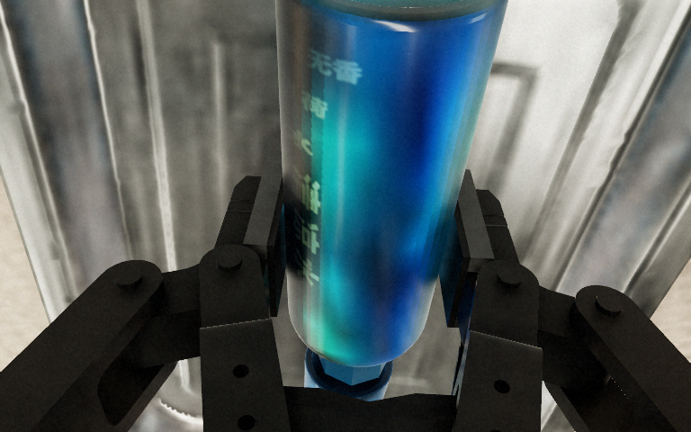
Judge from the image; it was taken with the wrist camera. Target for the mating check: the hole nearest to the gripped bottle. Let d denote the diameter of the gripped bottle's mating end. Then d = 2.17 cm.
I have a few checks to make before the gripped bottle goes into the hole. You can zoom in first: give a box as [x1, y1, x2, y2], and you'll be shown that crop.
[190, 92, 530, 432]
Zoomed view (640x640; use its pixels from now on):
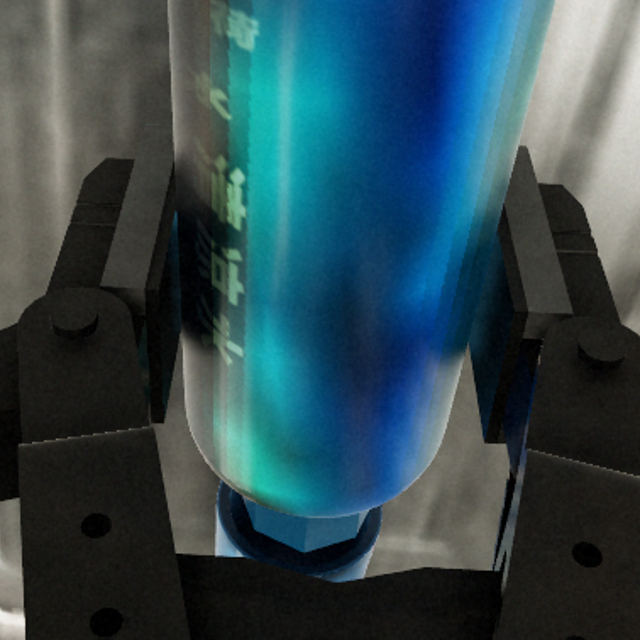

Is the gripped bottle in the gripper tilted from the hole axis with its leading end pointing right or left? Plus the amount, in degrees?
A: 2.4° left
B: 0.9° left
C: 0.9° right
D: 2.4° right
D

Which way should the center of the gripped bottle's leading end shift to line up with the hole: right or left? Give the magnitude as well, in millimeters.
left, 0.8 mm

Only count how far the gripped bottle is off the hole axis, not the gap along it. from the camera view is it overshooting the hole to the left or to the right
to the right

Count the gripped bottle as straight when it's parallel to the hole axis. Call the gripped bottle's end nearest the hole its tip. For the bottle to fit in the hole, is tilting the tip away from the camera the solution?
No

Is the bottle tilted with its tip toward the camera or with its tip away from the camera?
It's tilted 6.8° with its tip away from the camera.

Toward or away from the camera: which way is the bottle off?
Toward the camera
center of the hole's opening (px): (300, 503)
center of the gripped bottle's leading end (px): (307, 489)
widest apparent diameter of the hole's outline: 143 px
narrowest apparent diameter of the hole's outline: 116 px
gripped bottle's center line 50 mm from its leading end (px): (327, 294)
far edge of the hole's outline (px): (310, 448)
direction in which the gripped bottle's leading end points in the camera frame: [-0.05, 0.70, 0.72]
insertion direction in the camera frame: [-0.11, 0.77, 0.63]
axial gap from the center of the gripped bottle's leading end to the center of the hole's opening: 6.3 mm
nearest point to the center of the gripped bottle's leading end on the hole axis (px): (304, 480)
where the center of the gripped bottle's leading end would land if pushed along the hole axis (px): (303, 511)
